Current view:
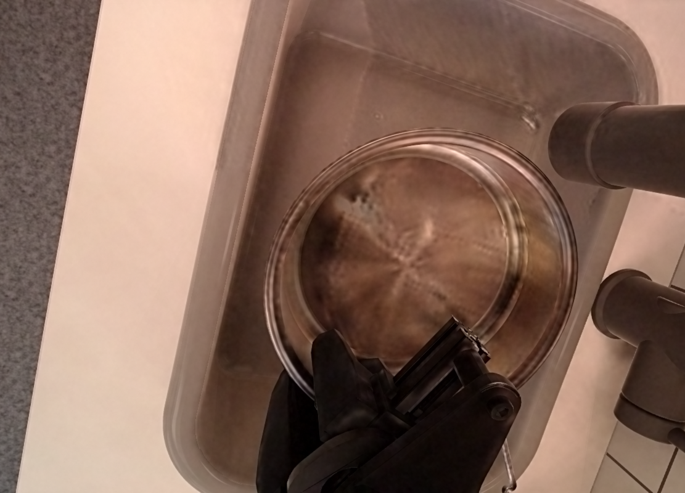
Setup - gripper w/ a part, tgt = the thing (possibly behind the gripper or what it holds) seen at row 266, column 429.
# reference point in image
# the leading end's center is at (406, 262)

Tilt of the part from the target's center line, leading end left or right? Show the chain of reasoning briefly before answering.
Leading end at (406, 262)
30 mm back along its center line: (429, 294)
If it were straight, that would be at (438, 289)
The difference has a component of 8.6 px left
At about 3.09 px/mm, that's 8.6 / 3.09 = 2.8 mm
Its tail end leans asin(2.8 / 30) = 5° that way, so its leading end points right
Answer: right
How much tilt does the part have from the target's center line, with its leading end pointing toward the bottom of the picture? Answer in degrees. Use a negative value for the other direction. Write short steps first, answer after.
Leading end at (406, 262)
30 mm back along its center line: (429, 294)
If it were straight, that would be at (438, 289)
The difference has a component of 4.6 px toward the bottom of the picture
At about 3.13 px/mm, that's 4.6 / 3.13 = 1.5 mm
Its tail end leans asin(1.5 / 30) = 3° that way, so its leading end points toward the top of the picture
Answer: -3
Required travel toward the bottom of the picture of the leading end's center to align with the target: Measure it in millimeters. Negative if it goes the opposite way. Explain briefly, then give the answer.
Leading end at (406, 262), target at (429, 266)
Gap along the axis ≈ 29.1 mm
Pushed straight in, it lands at (383, 243)
Its miss has a component of 26.5 px toward the top of the picture
Scale that way ≈ 2.3 px/mm
Offset = 26.5 / 2.3 = 11.5 mm
Answer: +11.5
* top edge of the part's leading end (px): (409, 142)
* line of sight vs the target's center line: 27 degrees
